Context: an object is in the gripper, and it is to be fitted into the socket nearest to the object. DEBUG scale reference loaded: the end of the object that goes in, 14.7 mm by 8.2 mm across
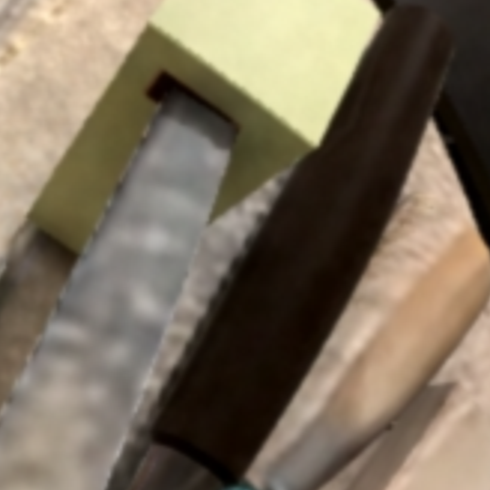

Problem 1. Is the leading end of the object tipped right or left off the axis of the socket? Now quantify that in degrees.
7.2 degrees left

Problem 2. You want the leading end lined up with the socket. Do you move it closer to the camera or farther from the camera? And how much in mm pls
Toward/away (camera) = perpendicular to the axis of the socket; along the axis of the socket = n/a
0.3 mm farther

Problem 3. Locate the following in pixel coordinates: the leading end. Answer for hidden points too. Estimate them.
(198, 115)

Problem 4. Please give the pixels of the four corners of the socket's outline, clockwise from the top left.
(163, 69), (239, 125), (216, 146), (144, 94)

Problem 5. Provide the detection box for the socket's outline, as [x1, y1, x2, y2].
[144, 69, 239, 146]

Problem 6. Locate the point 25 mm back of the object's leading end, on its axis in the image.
(148, 232)

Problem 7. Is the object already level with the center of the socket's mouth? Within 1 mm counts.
Yes

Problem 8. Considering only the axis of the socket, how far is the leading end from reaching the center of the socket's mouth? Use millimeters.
0.6 mm

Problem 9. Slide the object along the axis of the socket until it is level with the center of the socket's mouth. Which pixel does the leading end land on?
(199, 113)
